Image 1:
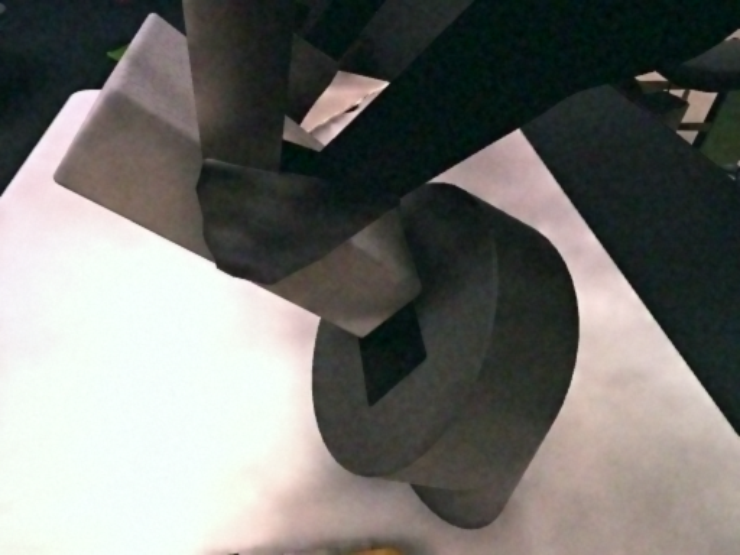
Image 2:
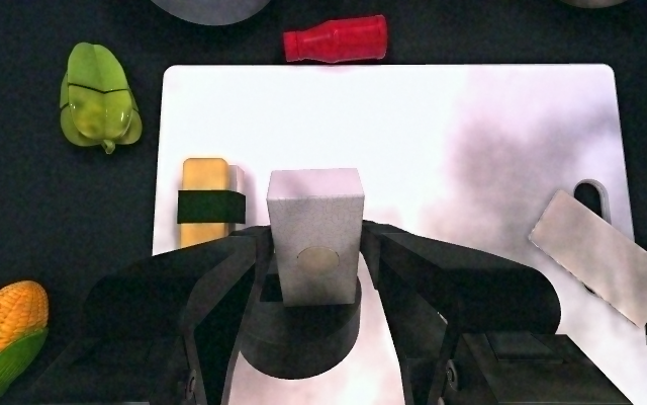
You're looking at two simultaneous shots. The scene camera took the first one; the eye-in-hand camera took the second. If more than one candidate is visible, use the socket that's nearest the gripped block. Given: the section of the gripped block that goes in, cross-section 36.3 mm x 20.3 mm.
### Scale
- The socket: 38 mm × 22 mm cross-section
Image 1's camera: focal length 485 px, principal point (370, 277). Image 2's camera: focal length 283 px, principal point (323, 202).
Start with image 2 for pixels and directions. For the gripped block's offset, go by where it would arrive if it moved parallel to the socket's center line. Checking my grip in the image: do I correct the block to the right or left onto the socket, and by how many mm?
Left, 12.3 mm
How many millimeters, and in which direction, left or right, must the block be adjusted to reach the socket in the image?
12.3 mm, left
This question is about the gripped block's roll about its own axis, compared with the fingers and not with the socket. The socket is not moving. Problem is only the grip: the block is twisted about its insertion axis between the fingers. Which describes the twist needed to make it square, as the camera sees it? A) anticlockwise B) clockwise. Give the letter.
B
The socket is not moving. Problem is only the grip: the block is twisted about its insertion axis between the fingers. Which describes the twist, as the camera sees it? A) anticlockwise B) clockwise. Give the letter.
A
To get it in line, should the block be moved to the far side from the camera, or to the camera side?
To the far side from the camera, 6.6 mm.
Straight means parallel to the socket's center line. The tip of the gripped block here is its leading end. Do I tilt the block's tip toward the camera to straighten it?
Yes.
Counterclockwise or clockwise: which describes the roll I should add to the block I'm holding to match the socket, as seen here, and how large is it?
Clockwise, 1.6°.
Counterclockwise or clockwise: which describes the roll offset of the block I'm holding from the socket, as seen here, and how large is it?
Counterclockwise, 1.6°.
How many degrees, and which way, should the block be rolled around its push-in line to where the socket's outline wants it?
1.6° clockwise.
